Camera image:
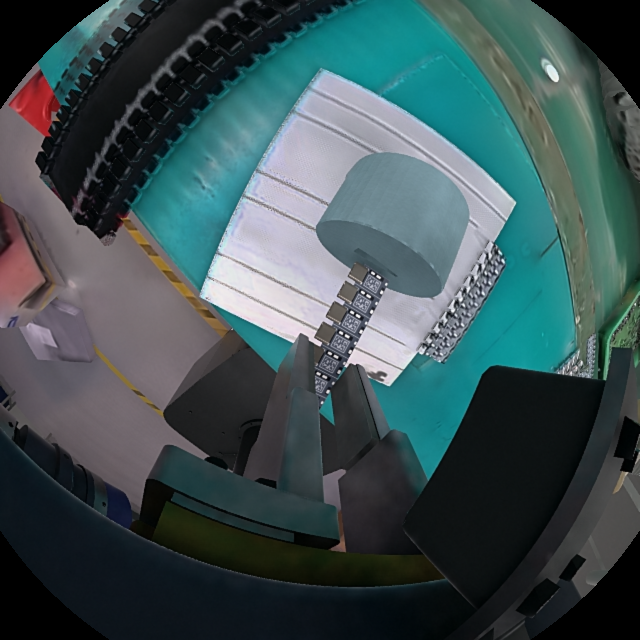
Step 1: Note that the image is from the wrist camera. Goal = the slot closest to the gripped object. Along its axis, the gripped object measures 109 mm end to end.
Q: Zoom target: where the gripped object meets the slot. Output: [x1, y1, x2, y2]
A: [210, 180, 440, 410]
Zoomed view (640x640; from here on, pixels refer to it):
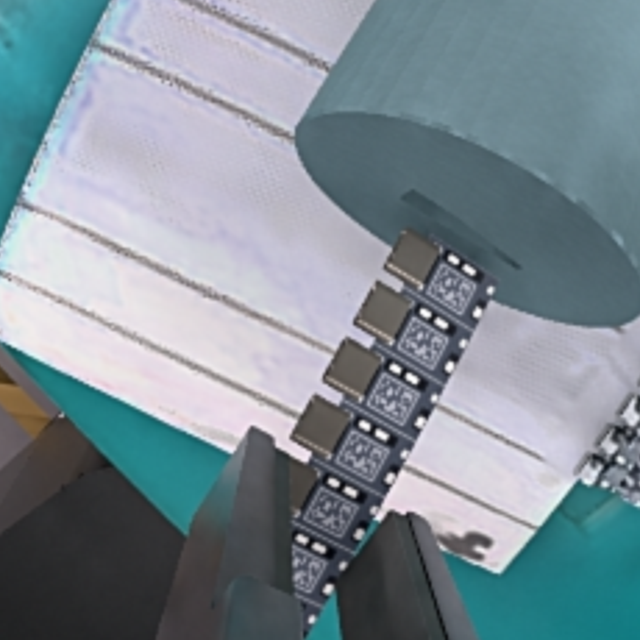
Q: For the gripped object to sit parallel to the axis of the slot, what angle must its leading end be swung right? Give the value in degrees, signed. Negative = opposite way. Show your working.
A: Leading end at x=455, y=250
50 mm back along its center line: x=321, y=507
If it were straight, that would be at x=320, y=506
The difference has a component of 1.4 px right
At about 5.94 px/mm, that's 1.4 / 5.94 = 0.2 mm
Its tail end leans asin(0.2 / 50) = 0° that way
So: 0
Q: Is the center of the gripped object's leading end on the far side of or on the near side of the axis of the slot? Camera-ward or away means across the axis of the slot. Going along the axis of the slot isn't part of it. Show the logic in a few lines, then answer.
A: Leading end at x=455, y=250, slot at x=464, y=231
Gap along the axis ≈ 1.6 mm
Pushed straight in, it lands at x=459, y=243
Its miss has a component of 12.9 px to the far side
Scale that way ≈ 1.89 px/mm
Offset = 12.9 / 1.89 = 6.8 mm
So: Far side
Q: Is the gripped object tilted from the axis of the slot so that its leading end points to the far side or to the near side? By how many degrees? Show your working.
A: If it were straight, the gripped object would be seen about 72° from end-on
It's seen about 72° from end-on
Its tail end leans 72 - 72 = 0°
So: 0 deg
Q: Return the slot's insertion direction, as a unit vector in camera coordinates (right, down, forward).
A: [0.48, -0.88, 0.05]
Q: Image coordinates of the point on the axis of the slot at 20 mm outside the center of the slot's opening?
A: x=410, y=335
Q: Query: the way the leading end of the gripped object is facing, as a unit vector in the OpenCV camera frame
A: [0.47, -0.88, 0.06]
